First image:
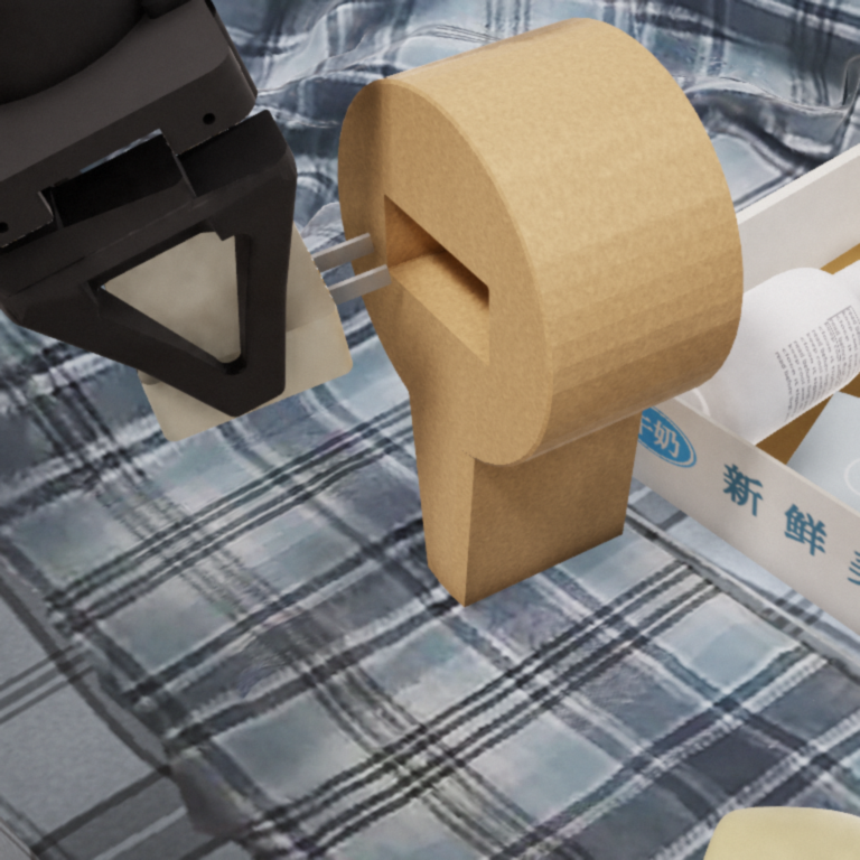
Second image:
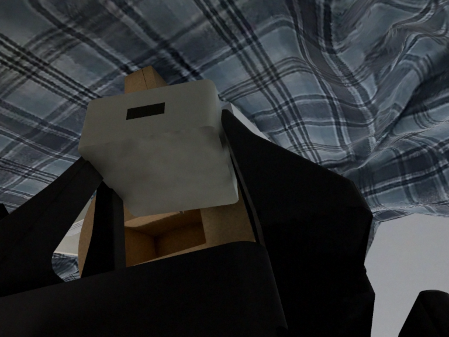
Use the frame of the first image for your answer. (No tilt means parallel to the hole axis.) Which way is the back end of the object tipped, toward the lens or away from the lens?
Away from the lens
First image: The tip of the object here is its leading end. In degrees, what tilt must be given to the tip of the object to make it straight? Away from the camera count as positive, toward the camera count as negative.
+16°
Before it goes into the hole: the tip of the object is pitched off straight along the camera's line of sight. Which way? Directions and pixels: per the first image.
Toward the lens
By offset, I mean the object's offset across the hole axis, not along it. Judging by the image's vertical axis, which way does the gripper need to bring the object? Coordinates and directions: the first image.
Down
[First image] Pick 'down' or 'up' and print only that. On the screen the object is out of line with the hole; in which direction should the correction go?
down
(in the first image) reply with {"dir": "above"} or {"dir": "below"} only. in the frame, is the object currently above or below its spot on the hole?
{"dir": "above"}
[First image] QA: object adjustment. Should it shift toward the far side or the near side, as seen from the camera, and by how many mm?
Near side, 21.1 mm
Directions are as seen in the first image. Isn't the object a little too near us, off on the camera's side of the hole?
No
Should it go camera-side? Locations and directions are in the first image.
Yes.
